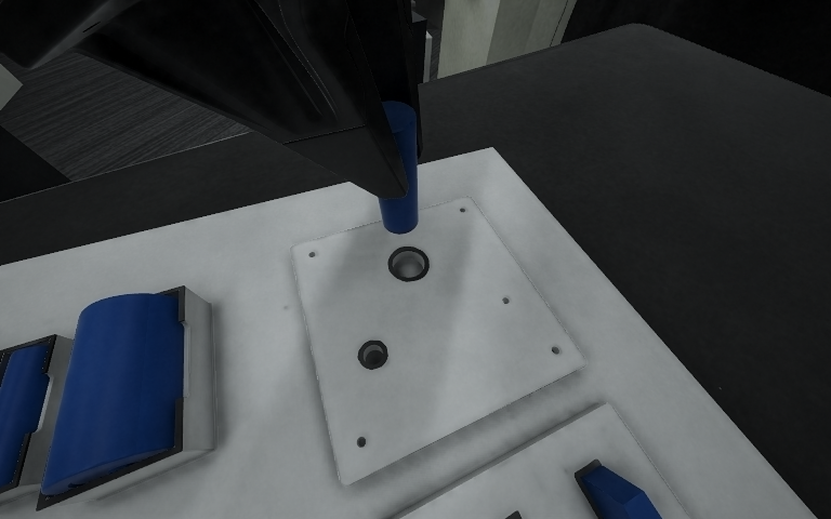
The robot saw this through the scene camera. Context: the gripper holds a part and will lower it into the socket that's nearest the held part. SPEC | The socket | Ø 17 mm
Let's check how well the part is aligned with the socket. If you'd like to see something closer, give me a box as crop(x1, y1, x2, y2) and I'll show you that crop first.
crop(260, 80, 540, 360)
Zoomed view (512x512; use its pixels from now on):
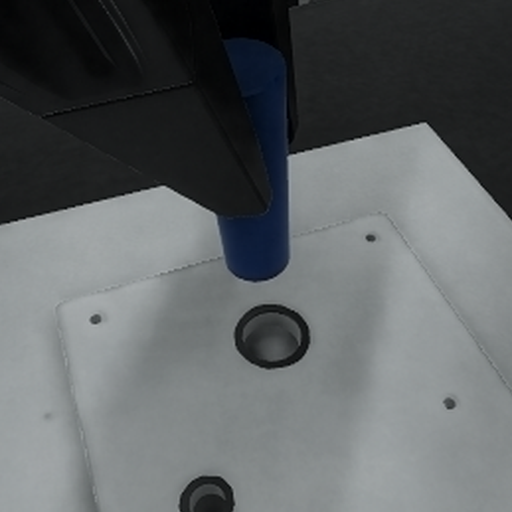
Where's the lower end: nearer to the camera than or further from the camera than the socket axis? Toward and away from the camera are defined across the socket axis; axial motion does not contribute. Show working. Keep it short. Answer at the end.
Lower end at [257, 257], socket at [271, 335]
Gap along the axis ≈ 28.4 mm
Pushed straight in, it lands at [257, 320]
Its miss has a component of 14.5 px further from the camera
Scale that way ≈ 2.89 px/mm
Offset = 14.5 / 2.89 = 5.0 mm
Answer: further
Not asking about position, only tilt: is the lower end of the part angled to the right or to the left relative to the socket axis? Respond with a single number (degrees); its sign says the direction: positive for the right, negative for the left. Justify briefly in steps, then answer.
Lower end at [257, 257]
30 mm back along its center line: [246, 160]
If it were straight, that would be at [257, 158]
The difference has a component of 10.8 px to the left
At about 5.07 px/mm, that's 10.8 / 5.07 = 2.1 mm
Its top leans asin(2.1 / 30) = 4° that way, so its lower end points to the right
Answer: +4
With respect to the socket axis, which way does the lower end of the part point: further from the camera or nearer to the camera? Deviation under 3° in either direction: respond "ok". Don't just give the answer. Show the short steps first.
If it were straight, the part would be seen about 40° from end-on
It's seen about 39° from end-on
Its top leans 40 - 39 = 1° nearer to the camera, so its lower end points further from the camera
Answer: ok
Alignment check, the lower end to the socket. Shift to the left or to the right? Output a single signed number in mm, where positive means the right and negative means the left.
+4.2
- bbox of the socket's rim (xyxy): [242, 310, 301, 361]
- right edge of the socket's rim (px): [301, 335]
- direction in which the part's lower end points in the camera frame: [0.03, 0.51, 0.86]
